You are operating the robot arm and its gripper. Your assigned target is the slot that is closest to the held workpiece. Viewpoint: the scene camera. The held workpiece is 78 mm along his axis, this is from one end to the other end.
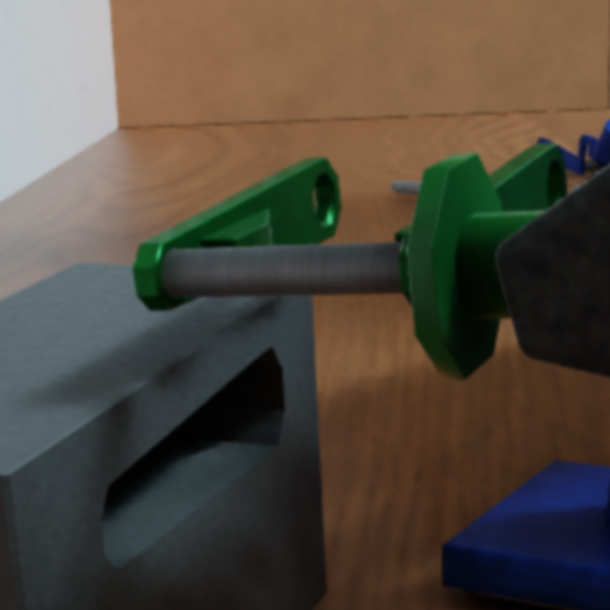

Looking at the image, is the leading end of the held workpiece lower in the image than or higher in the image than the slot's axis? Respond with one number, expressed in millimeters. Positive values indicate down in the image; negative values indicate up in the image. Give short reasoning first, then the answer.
Leading end at (236, 232), slot at (204, 454)
Gap along the axis ≈ 4.2 mm
Pushed straight in, it lands at (212, 232)
Its miss has a component of 222.2 px up in the image
Scale that way ≈ 6.12 px/mm
Offset = 222.2 / 6.12 = 36.3 mm
=> -36.3
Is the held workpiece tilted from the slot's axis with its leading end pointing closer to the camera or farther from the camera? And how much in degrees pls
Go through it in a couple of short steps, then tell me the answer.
Leading end at (236, 232)
30 mm back along its center line: (410, 226)
If it were straight, that would be at (415, 236)
The difference has a component of 4.7 px closer to the camera
At about 1.98 px/mm, that's 4.7 / 1.98 = 2.4 mm
Its back end leans asin(2.4 / 30) = 5° that way, so its leading end points farther from the camera
=> 5 deg farther
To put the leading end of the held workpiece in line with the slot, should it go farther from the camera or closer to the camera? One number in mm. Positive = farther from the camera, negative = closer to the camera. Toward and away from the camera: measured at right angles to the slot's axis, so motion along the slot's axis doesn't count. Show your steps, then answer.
Leading end at (236, 232), slot at (204, 454)
Gap along the axis ≈ 4.2 mm
Pushed straight in, it lands at (212, 232)
Its miss has a component of 2.7 px closer to the camera
Scale that way ≈ 2.51 px/mm
Offset = 2.7 / 2.51 = 1.1 mm
=> 1.1
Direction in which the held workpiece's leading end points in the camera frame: [-0.88, -0.03, 0.47]
